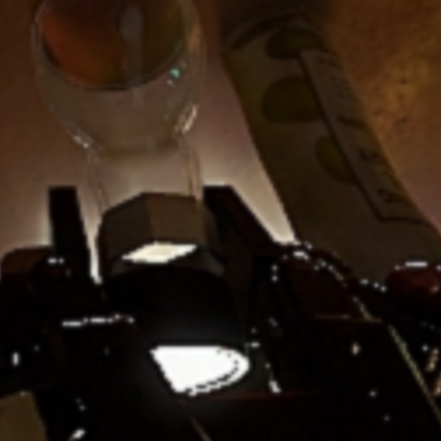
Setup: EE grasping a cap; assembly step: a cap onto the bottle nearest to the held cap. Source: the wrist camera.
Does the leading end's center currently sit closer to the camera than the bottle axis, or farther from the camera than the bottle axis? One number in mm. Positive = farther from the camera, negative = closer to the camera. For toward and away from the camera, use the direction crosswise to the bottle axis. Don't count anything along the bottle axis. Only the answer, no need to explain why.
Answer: 0.4
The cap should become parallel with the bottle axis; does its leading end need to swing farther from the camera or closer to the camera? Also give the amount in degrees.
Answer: Farther, 9°
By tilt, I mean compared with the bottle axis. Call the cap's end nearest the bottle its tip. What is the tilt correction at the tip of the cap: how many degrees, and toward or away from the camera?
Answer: 9° away from the camera
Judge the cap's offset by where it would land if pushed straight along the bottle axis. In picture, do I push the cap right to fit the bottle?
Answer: Yes
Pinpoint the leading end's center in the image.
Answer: (151, 298)
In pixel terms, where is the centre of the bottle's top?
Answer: (164, 277)
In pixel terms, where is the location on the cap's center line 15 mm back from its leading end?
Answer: (163, 365)
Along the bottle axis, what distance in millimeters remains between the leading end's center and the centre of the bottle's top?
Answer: 4.8 mm
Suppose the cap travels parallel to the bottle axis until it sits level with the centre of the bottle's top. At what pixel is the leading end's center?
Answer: (148, 280)
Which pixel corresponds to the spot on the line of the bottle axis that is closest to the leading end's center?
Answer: (167, 295)
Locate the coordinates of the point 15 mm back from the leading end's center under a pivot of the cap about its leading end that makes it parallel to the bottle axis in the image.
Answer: (162, 361)
